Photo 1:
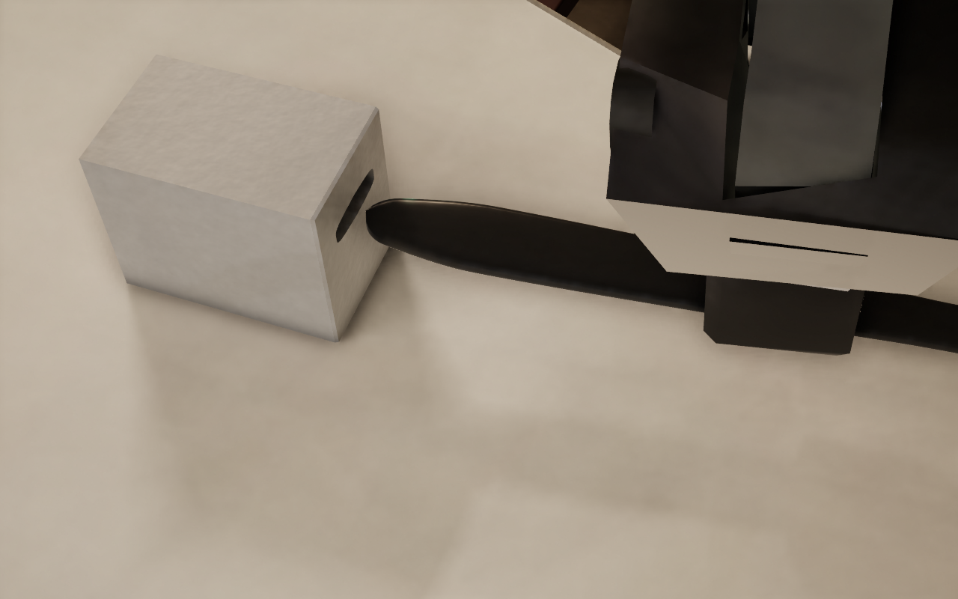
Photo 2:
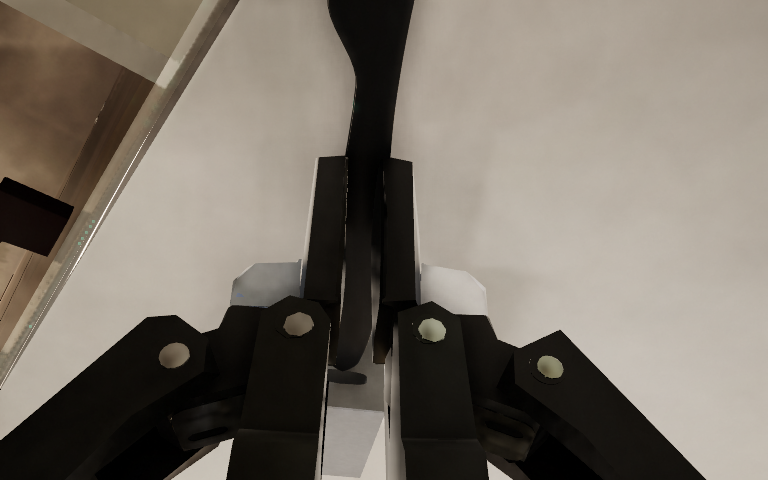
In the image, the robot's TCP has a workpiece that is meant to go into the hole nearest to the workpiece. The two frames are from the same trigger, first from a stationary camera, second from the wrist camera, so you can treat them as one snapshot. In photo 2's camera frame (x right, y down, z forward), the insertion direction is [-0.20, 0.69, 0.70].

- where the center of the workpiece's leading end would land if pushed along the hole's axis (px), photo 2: [341, 370]
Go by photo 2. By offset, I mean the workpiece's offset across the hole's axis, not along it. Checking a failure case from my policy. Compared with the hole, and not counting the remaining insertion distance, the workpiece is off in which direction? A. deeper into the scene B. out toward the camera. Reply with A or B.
A
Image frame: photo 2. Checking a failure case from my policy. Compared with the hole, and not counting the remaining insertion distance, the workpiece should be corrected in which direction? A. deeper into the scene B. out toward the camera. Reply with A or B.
B
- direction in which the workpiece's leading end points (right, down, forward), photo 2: [-0.10, 0.70, 0.70]
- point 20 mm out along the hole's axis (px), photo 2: [353, 333]
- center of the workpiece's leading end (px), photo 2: [342, 367]
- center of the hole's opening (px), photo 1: [355, 205]
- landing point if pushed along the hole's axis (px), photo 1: [356, 214]
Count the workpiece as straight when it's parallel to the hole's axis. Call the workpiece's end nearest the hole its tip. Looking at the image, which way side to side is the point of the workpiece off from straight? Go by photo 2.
Right
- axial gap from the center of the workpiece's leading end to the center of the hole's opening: 2 mm
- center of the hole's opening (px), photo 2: [341, 376]
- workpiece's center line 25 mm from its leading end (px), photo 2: [348, 309]
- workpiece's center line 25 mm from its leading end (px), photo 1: [523, 245]
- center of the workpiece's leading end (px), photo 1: [366, 216]
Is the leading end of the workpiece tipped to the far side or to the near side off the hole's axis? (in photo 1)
near side
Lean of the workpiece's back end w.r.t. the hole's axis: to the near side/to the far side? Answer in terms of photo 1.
far side
